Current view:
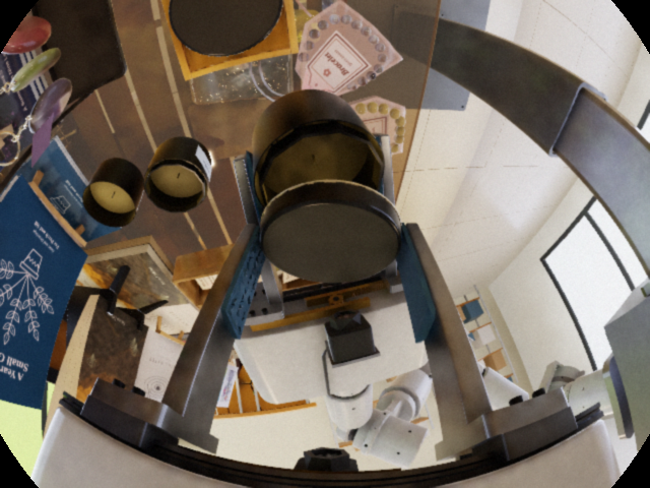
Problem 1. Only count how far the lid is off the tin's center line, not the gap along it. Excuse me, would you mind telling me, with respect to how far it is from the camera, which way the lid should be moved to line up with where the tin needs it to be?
Nearer the camera
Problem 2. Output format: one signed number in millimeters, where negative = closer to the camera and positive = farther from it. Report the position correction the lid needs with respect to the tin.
-17
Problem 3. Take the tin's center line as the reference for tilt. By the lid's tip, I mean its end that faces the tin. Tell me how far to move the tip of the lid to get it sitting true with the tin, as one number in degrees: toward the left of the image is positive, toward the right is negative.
15°
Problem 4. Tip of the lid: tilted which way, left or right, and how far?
15° to the right
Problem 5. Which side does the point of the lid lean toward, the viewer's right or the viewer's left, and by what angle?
The viewer's right, 15°
